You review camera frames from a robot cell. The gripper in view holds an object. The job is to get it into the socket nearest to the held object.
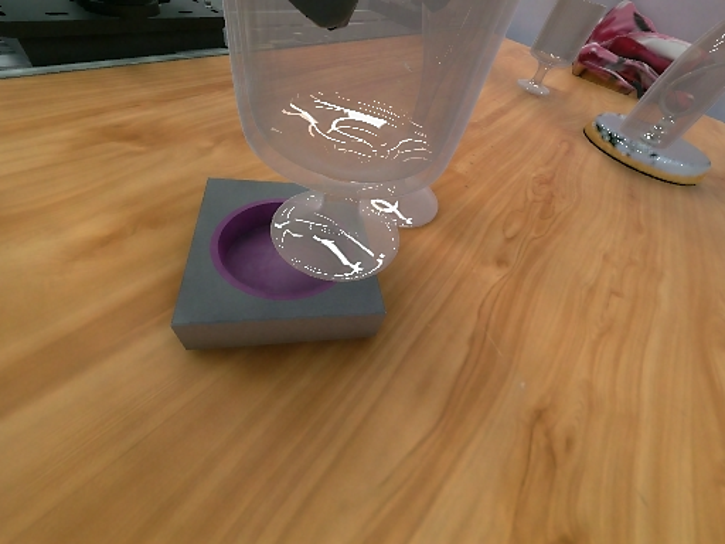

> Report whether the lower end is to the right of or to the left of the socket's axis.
Right

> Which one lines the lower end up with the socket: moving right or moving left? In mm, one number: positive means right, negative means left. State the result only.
-23.0

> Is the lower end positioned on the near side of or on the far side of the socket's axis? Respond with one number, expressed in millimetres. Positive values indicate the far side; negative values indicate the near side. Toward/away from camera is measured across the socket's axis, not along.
-6.3

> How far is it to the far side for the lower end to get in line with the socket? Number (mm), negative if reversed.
6.3

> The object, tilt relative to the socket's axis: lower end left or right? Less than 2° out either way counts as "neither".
neither

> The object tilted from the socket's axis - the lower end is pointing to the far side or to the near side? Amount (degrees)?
1° to the near side

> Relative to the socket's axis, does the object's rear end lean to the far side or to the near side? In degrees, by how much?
1° to the far side
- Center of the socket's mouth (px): [286, 242]
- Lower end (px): [336, 233]
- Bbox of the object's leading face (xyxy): [272, 195, 396, 283]
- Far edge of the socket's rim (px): [292, 202]
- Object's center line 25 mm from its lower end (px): [343, 186]
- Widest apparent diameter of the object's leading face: 127 px
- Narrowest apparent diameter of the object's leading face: 87 px
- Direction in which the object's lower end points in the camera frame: [-0.17, 0.63, 0.76]
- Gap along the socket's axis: 15.1 mm
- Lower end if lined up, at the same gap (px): [285, 218]
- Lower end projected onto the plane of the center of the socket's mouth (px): [333, 255]
